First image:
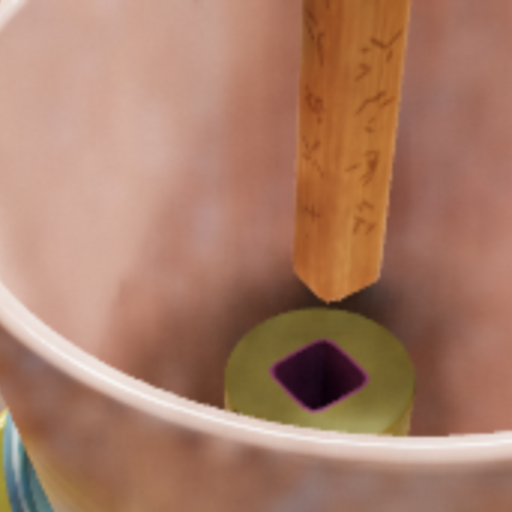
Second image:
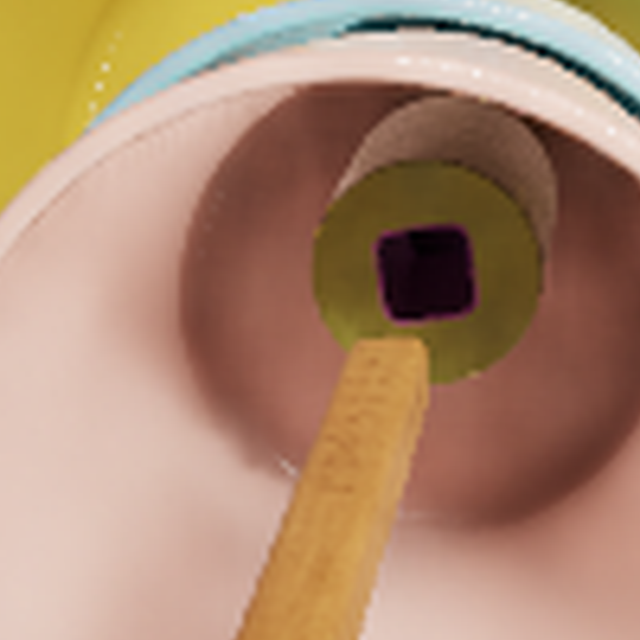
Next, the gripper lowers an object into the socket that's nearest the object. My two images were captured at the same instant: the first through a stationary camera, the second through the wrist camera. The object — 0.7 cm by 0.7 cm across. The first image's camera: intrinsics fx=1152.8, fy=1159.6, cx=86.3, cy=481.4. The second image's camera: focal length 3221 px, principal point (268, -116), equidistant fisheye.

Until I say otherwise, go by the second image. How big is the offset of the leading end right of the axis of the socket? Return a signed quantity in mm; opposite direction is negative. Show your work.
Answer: Leading end at (389, 374), socket at (426, 273)
Gap along the axis ≈ 20.3 mm
Pushed straight in, it lands at (408, 319)
Its miss has a component of 17.2 px left
Scale that way ≈ 10.51 px/mm
Offset = 17.2 / 10.51 = 1.6 mm
Answer: -1.6
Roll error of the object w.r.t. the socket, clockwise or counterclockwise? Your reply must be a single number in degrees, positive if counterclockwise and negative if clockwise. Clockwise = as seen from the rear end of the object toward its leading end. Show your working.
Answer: Across its leading end, its midline runs from (350, 375) to (428, 372)
Matched to the socket, that would run from (350, 378) to (428, 369)
So it's rolled about 5° clockwise
Answer: -5
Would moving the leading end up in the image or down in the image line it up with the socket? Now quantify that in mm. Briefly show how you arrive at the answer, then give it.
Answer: Leading end at (389, 374), socket at (426, 273)
Gap along the axis ≈ 20.3 mm
Pushed straight in, it lands at (408, 319)
Its miss has a component of 46.3 px down in the image
Scale that way ≈ 10.23 px/mm
Offset = 46.3 / 10.23 = 4.5 mm
Answer: Up, 4.5 mm
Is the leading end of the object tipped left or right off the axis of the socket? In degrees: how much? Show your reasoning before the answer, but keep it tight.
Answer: Leading end at (389, 374)
50 mm back along its center line: (330, 545)
If it were straight, that would be at (329, 545)
The difference has a component of 1.1 px right
At about 13.47 px/mm, that's 1.1 / 13.47 = 0.1 mm
Its rear end leans asin(0.1 / 50) = 0° that way
Answer: 0 degrees
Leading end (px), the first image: (335, 275)
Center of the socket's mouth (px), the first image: (318, 374)
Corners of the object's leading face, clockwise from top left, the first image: (287, 268), (345, 242), (384, 282), (324, 309)
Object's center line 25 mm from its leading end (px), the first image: (351, 54)
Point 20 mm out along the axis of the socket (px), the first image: (326, 245)
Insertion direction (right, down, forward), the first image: [0.12, 0.60, 0.79]
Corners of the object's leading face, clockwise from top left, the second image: (348, 337), (426, 334), (430, 410), (352, 412)
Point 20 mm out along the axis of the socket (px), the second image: (408, 324)
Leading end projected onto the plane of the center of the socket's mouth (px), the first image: (325, 405)
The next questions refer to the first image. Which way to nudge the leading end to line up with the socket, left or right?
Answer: Left
